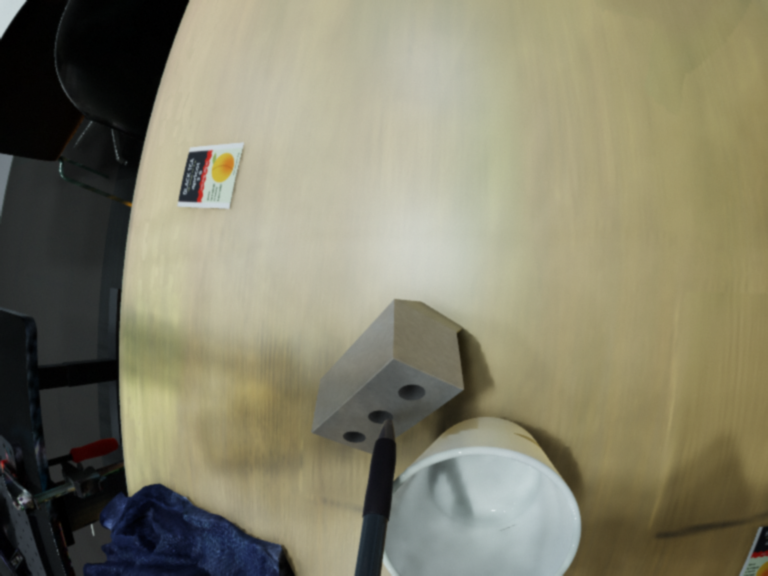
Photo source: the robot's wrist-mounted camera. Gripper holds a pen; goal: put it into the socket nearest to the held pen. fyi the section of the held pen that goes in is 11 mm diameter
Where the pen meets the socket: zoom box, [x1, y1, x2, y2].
[320, 370, 450, 500]
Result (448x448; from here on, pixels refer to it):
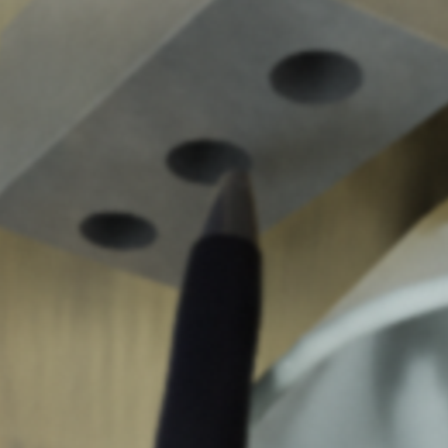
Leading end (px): (236, 177)
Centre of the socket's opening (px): (209, 162)
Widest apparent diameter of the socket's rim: 86 px
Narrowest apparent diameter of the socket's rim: 45 px
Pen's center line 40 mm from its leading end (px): (203, 419)
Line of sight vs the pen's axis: 50°
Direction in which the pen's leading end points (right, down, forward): [0.11, -0.51, 0.86]
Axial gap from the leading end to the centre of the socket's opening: 1 mm
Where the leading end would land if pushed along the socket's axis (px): (236, 170)
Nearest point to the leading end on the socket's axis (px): (208, 170)
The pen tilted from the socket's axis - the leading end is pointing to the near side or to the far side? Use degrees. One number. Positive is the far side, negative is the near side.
8
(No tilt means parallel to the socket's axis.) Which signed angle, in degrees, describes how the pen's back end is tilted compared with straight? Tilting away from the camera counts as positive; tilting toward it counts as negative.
-8°
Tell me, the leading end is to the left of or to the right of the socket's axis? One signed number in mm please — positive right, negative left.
4
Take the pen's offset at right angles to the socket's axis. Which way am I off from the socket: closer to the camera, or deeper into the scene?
Deeper into the scene.
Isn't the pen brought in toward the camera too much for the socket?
No
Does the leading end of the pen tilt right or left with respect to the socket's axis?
Right
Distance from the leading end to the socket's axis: 4 mm
